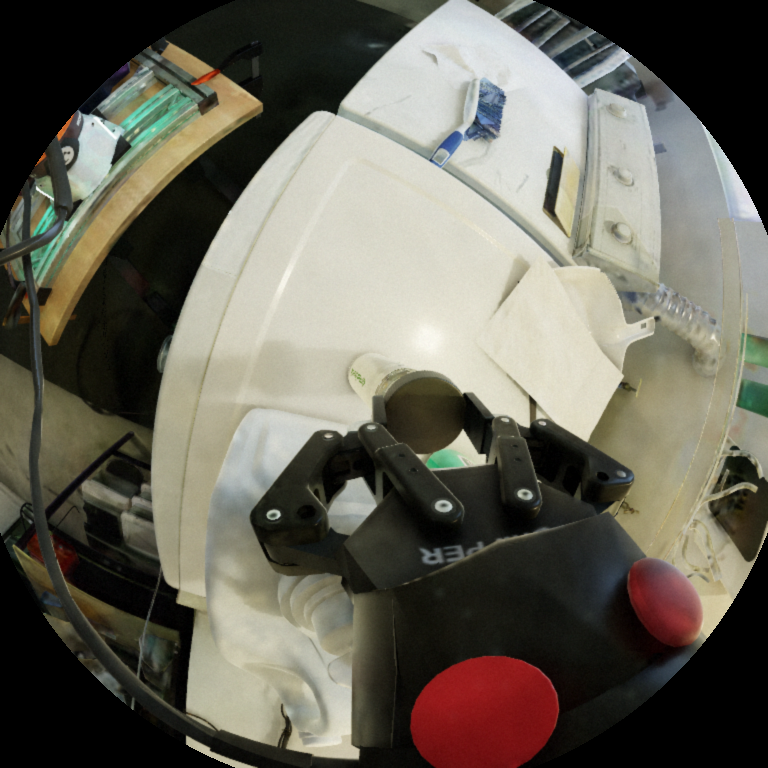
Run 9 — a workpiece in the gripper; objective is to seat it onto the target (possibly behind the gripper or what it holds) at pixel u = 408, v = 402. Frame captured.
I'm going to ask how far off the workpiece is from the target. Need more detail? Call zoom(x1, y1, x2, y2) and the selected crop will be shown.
zoom(370, 320, 520, 470)
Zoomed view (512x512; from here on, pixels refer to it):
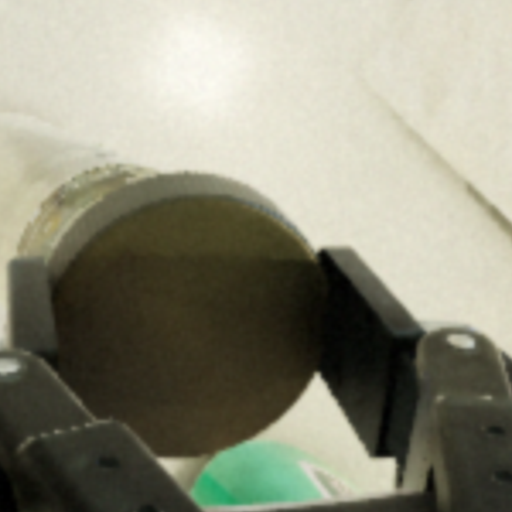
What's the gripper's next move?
Tilt the workpiece's tail end 13 degrees to the right and 6 degrees toward the top of the picture, pivoting on its leading end. Shift the workpiece 2 mm to the right and 3 mm toward the bottom of the picture. Then slide it straight on.
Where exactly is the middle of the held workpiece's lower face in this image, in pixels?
(177, 305)
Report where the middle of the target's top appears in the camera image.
(130, 280)
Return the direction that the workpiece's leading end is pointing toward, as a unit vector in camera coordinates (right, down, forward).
[-0.08, -0.33, 0.94]
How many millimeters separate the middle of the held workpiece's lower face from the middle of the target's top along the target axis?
26 mm
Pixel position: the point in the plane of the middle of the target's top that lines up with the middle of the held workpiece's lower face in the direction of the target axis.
(123, 267)
